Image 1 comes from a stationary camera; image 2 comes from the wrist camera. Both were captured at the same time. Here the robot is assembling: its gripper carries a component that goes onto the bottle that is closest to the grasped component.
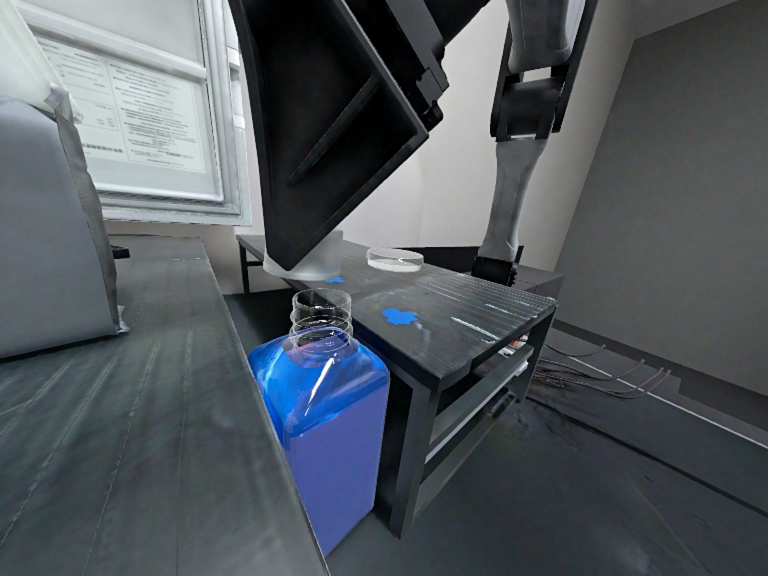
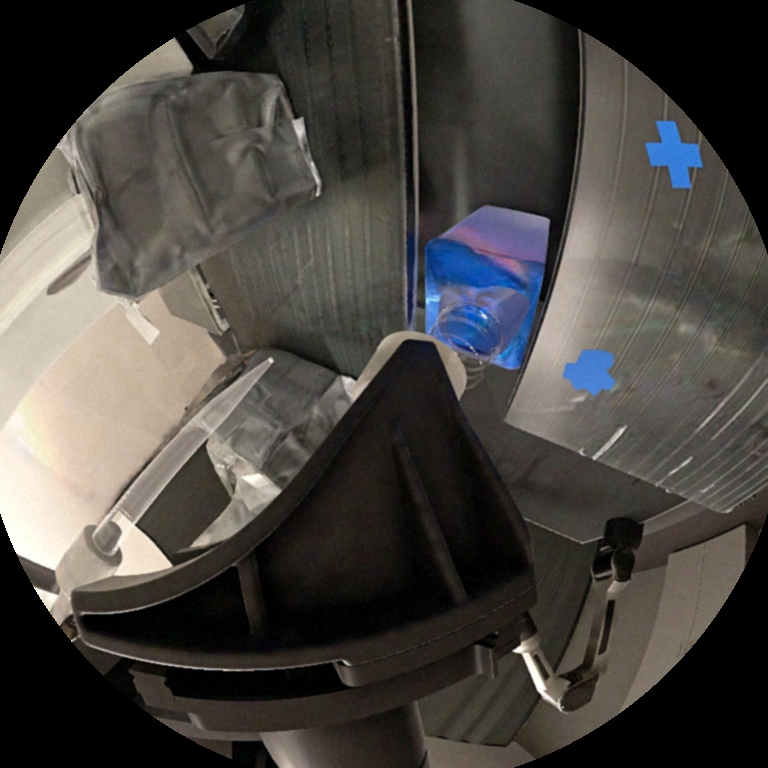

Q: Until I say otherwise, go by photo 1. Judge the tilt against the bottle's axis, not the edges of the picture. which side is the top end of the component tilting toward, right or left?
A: right
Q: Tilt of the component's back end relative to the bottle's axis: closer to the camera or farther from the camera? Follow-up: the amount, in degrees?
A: farther, 0.5 degrees
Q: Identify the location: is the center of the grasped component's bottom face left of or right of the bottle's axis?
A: left
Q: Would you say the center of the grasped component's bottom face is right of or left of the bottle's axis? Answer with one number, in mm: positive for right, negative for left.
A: -10.5
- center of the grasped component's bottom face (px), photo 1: (303, 270)
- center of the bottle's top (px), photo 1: (322, 297)
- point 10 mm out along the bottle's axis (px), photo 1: (322, 280)
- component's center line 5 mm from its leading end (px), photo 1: (304, 261)
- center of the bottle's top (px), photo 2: (450, 364)
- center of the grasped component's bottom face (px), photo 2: (420, 369)
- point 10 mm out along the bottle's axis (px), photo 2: (442, 378)
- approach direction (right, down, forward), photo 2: [0.51, -0.67, 0.54]
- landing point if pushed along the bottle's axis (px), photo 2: (434, 348)
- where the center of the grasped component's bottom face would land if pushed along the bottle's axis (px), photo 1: (304, 295)
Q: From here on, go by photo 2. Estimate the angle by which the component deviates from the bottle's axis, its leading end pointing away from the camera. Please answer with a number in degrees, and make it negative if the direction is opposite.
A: 0.0
